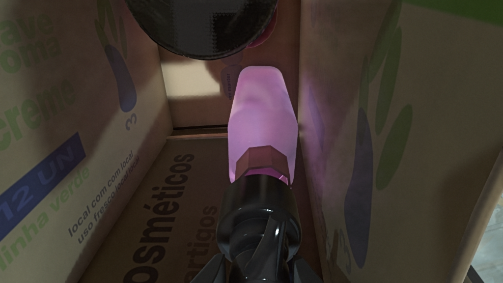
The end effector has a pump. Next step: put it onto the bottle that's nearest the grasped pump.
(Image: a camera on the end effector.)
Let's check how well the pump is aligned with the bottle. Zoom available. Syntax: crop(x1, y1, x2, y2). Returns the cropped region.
crop(170, 103, 350, 283)
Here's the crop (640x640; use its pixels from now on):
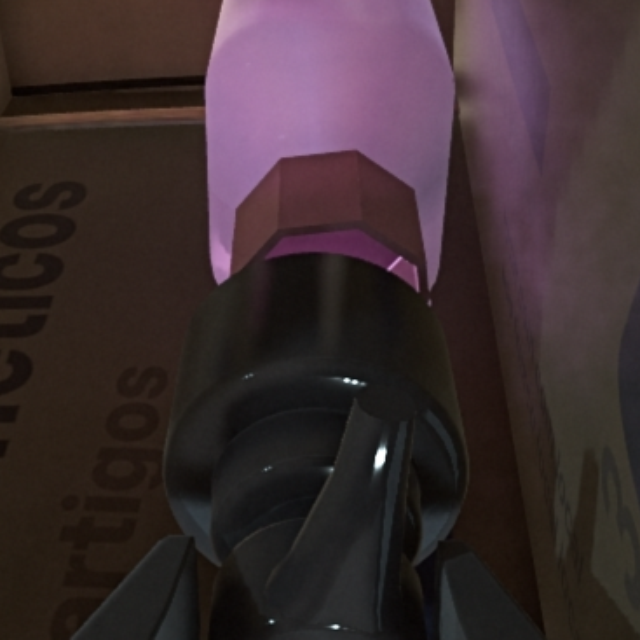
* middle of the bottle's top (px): (331, 306)
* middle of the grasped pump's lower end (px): (314, 366)
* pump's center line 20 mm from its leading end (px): (315, 474)
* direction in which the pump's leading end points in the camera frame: [0.01, -0.43, 0.90]
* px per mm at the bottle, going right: 7.1
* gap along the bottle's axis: 0.012 m
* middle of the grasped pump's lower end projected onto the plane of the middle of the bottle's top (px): (313, 309)

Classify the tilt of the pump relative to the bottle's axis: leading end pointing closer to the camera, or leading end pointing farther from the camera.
farther

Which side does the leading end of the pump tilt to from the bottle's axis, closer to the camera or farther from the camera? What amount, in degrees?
4° farther
